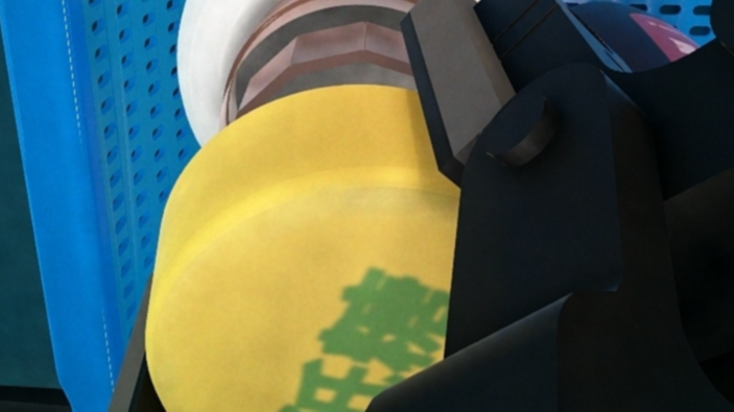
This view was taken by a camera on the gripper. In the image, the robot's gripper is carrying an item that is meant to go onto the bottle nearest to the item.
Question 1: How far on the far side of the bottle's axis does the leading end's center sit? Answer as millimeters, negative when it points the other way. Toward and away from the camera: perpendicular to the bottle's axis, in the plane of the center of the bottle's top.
-0.5
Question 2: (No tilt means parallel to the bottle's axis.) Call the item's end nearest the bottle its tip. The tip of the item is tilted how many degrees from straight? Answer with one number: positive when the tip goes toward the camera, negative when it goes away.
+9°
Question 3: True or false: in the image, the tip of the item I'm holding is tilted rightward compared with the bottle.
False
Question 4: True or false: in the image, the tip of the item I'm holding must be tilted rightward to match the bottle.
True
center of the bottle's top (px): (357, 183)
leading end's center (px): (352, 251)
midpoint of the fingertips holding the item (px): (353, 200)
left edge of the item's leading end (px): (160, 256)
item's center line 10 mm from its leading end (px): (359, 314)
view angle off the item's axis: 38°
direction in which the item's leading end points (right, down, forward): [-0.08, -0.56, 0.83]
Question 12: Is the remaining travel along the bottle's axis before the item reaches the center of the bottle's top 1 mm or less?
no
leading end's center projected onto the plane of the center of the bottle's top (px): (354, 180)
